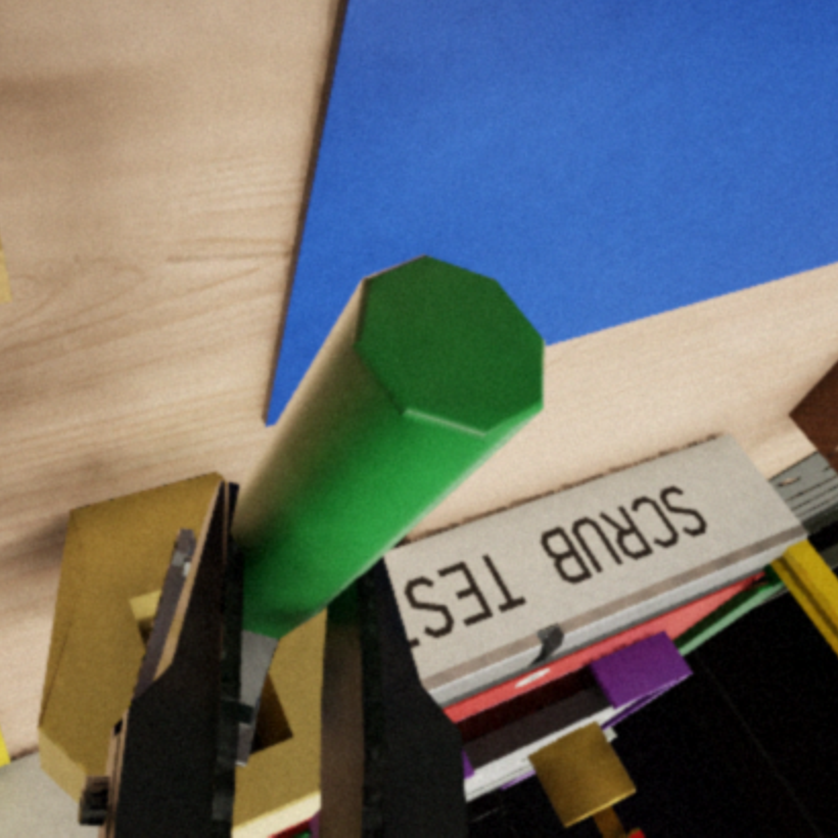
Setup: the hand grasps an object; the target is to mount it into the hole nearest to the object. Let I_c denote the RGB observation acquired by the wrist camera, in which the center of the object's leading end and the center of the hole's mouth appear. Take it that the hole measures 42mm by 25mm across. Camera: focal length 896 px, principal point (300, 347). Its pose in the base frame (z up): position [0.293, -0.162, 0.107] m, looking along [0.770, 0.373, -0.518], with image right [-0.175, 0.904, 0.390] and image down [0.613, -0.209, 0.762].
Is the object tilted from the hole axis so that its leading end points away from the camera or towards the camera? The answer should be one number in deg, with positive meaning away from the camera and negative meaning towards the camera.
4
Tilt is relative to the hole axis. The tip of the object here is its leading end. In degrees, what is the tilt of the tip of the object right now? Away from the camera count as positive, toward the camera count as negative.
+4°
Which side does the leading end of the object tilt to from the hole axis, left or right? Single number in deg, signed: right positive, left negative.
-7
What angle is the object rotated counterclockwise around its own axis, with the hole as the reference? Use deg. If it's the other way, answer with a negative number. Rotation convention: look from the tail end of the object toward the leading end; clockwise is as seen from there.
-33
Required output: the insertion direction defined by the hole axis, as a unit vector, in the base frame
[1.00, -0.03, 0.00]
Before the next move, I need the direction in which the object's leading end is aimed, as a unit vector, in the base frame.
[0.99, -0.07, -0.13]
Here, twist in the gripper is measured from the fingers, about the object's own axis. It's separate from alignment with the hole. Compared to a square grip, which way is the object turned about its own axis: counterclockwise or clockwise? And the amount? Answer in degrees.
clockwise, 10 degrees
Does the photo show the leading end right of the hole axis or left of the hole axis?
left
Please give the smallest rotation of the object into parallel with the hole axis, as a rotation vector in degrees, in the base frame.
[0, -8, 3]
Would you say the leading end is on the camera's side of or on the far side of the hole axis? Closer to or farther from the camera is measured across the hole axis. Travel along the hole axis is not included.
camera's side
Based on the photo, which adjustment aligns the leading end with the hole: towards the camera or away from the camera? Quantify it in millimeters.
away, 6 mm
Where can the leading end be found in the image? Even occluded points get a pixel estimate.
(208, 643)
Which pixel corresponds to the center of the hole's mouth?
(209, 666)
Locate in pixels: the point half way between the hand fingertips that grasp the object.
(289, 490)
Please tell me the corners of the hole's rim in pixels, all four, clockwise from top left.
(129, 599), (228, 569), (293, 737), (187, 780)
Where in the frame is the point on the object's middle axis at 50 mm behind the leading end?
(275, 562)
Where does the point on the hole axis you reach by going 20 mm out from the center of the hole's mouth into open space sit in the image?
(220, 633)
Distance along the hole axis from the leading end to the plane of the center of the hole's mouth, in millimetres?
29 mm
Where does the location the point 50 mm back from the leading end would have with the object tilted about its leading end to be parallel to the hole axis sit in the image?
(247, 526)
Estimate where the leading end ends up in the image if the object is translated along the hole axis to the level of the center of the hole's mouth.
(192, 691)
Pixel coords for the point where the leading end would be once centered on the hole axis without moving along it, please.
(226, 617)
